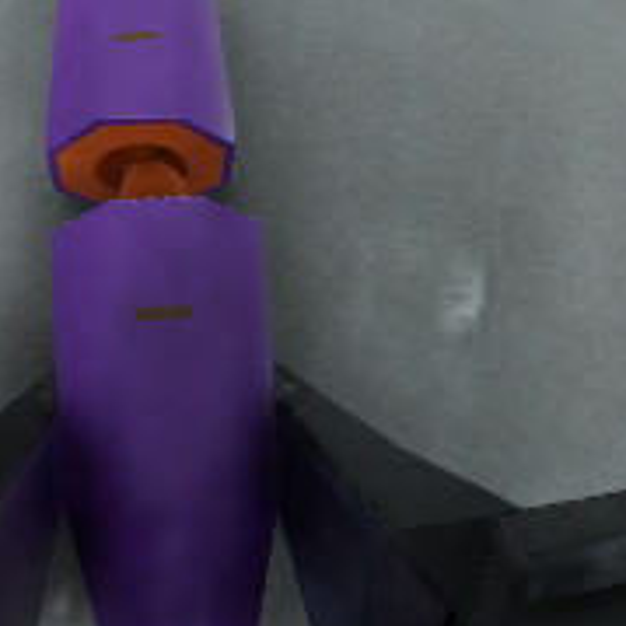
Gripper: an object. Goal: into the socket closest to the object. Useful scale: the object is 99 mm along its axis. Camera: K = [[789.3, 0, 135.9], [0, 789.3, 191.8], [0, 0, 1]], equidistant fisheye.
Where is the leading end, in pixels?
[151, 166]
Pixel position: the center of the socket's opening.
[141, 168]
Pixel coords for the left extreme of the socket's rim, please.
[95, 170]
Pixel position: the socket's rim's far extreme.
[142, 190]
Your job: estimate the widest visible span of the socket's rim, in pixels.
90 px
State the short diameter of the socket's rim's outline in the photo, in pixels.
44 px
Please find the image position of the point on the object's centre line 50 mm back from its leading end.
[168, 451]
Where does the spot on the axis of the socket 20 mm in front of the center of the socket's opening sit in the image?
[144, 270]
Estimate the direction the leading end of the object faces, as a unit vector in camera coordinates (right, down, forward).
[-0.04, -0.88, 0.47]
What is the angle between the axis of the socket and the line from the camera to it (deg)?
61 deg
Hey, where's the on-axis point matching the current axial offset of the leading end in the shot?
[141, 179]
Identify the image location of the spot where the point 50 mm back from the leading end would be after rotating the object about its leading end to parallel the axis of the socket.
[161, 451]
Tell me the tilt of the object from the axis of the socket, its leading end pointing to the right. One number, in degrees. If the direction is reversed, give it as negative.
-1
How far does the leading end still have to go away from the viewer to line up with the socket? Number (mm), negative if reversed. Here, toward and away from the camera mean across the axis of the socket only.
+4.5
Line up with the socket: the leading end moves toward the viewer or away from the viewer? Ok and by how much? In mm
Away, 4.5 mm
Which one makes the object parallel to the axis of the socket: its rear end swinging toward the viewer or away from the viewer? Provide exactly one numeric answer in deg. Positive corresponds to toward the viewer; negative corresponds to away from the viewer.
0
